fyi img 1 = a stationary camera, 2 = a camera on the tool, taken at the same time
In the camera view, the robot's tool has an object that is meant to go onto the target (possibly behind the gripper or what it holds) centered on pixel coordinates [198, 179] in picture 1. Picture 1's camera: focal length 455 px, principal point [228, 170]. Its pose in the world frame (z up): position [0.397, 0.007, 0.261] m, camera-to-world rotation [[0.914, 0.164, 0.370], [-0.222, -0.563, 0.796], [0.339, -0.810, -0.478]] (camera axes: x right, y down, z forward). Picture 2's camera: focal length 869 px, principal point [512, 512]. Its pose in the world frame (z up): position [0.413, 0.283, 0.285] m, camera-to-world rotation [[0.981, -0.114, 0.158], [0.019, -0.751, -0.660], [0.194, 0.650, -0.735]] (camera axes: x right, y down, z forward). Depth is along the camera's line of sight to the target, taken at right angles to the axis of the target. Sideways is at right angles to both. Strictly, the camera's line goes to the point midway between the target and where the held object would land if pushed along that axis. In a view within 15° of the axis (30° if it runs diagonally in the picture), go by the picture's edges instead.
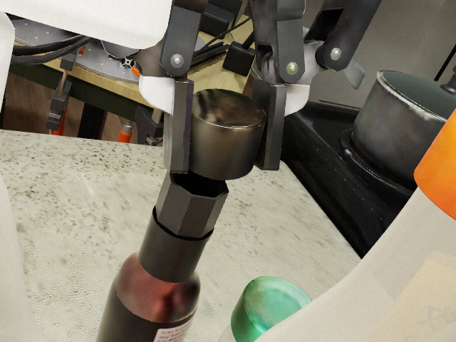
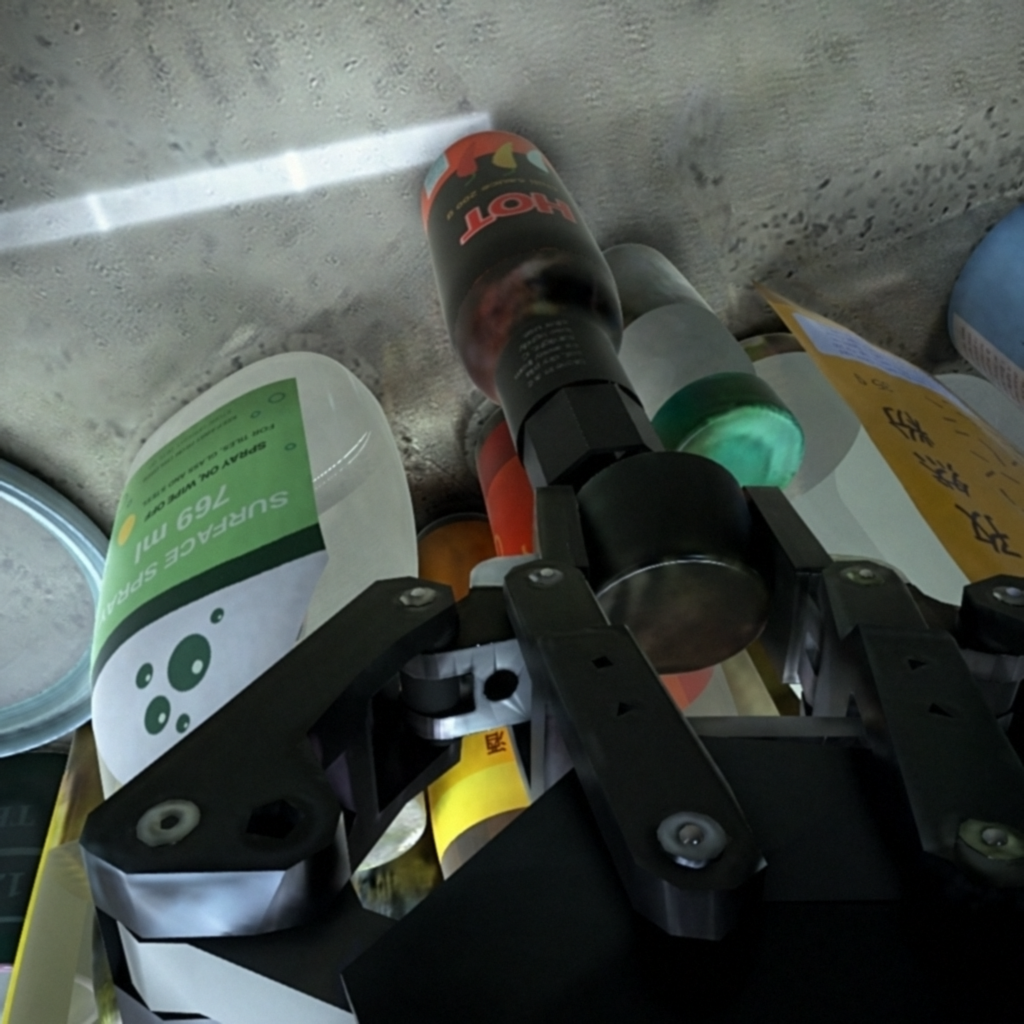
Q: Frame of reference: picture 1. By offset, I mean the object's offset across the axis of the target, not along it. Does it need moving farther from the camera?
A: No.
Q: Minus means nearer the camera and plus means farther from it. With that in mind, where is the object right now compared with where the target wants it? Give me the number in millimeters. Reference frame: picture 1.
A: +5.6 mm
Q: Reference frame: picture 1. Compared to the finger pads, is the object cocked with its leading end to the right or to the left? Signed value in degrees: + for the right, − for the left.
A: -1.3
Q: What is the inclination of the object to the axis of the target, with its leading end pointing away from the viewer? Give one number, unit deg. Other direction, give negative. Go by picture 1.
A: 6.4
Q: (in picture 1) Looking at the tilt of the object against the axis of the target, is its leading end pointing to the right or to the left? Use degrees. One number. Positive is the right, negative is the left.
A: 7.8
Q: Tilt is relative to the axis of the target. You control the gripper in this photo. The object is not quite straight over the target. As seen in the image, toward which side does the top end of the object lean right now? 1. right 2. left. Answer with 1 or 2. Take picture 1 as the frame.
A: 2
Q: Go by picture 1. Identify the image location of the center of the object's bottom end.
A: [216, 156]
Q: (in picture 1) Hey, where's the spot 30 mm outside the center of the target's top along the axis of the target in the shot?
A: [221, 121]
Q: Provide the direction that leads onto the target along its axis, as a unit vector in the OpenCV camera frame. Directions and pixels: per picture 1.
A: [-0.34, 0.81, 0.48]
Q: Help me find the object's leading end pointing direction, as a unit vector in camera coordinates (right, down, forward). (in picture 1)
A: [-0.19, 0.80, 0.57]
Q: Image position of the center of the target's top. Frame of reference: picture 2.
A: [610, 499]
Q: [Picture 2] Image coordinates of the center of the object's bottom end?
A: [655, 517]
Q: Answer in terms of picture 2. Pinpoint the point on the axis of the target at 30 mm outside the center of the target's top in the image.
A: [656, 606]
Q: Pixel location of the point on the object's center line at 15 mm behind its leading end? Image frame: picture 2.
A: [667, 575]
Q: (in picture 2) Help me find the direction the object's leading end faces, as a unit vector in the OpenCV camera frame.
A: [-0.03, -0.70, 0.72]
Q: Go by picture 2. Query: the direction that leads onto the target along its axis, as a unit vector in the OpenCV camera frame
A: [-0.19, -0.65, 0.73]
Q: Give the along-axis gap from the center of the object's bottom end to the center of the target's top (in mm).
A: 11.0
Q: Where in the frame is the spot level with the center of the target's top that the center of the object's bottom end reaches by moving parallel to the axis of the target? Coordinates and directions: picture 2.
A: [638, 481]
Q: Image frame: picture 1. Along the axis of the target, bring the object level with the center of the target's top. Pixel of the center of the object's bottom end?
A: [208, 176]
